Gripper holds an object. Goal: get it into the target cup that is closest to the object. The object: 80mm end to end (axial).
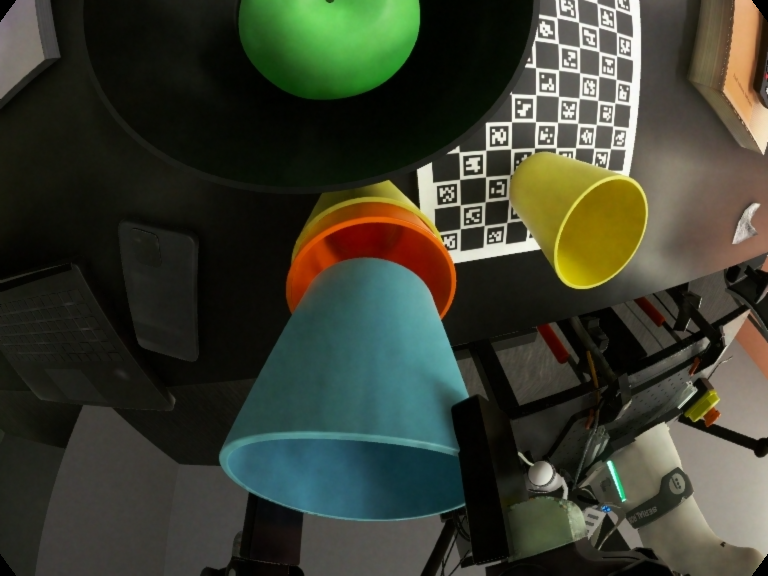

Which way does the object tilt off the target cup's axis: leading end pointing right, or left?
Right

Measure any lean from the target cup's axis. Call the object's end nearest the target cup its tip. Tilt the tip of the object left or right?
Left

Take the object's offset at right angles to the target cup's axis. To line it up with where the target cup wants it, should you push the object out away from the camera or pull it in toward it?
Pull in

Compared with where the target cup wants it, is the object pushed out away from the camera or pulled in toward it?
Pushed out

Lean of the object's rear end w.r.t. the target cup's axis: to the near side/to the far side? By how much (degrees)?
1.5° to the near side

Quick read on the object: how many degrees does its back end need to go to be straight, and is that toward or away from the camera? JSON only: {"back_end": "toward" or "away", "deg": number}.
{"back_end": "away", "deg": 1.5}

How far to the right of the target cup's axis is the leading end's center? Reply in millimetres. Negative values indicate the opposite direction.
-2.8

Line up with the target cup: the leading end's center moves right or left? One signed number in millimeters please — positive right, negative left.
2.8

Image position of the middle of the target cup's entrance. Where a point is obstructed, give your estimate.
(372, 296)

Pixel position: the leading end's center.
(368, 311)

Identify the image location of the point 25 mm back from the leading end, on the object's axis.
(365, 353)

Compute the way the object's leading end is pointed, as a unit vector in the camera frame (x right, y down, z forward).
[0.02, -0.60, 0.80]

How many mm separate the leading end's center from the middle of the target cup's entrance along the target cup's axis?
5.5 mm

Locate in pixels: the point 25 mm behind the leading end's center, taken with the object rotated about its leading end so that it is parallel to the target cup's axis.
(374, 353)

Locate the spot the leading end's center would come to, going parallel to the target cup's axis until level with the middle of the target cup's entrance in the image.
(367, 303)

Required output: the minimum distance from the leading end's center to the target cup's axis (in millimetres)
4.6
